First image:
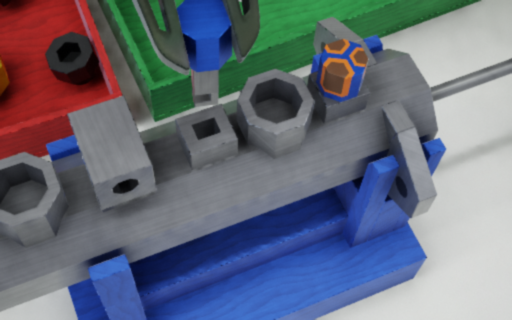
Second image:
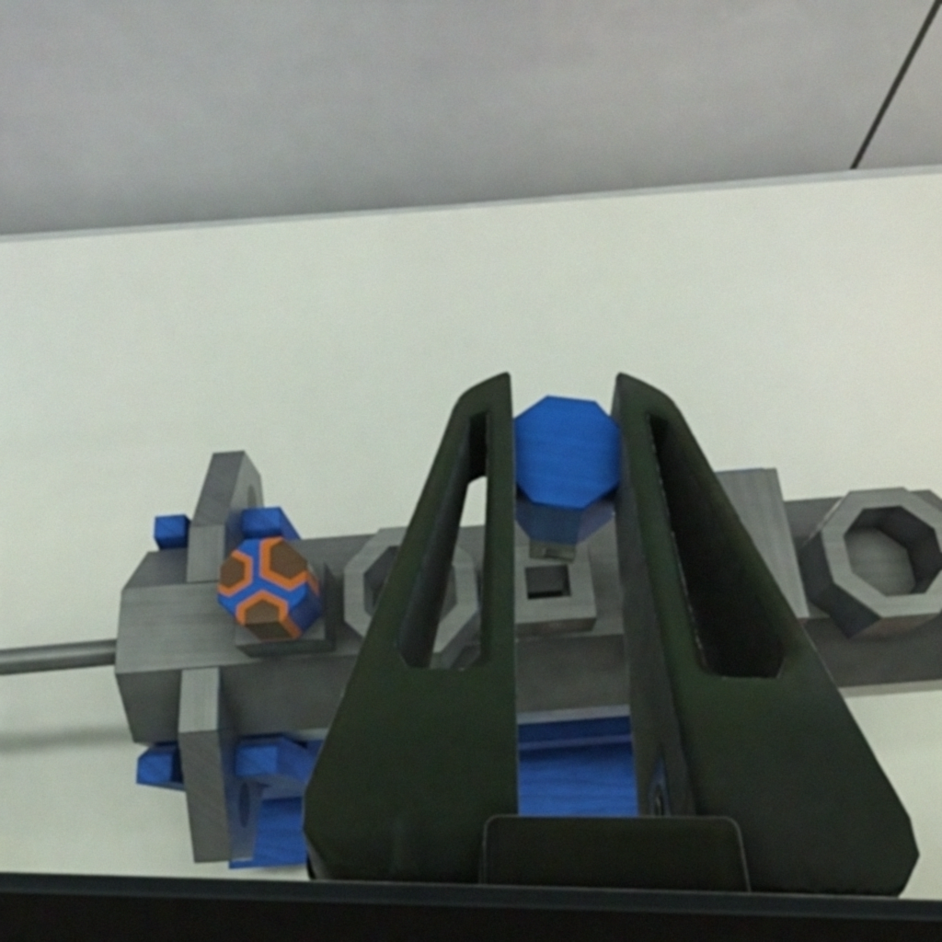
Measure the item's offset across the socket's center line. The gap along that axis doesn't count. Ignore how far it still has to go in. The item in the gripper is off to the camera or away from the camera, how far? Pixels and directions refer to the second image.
Away from the camera, 0.7 mm.

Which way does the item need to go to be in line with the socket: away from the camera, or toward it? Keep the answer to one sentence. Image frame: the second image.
It needs to go toward the camera.

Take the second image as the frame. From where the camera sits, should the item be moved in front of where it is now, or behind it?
in front

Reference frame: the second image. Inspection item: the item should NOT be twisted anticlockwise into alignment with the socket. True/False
False

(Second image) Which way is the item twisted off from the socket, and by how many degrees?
Clockwise, 13°

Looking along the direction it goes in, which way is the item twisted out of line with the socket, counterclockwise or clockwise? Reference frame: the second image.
It's twisted 13° clockwise out of line.

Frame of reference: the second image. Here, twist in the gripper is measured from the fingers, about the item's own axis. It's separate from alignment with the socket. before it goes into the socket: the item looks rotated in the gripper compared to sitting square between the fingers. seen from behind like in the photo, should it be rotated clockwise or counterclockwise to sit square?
counterclockwise
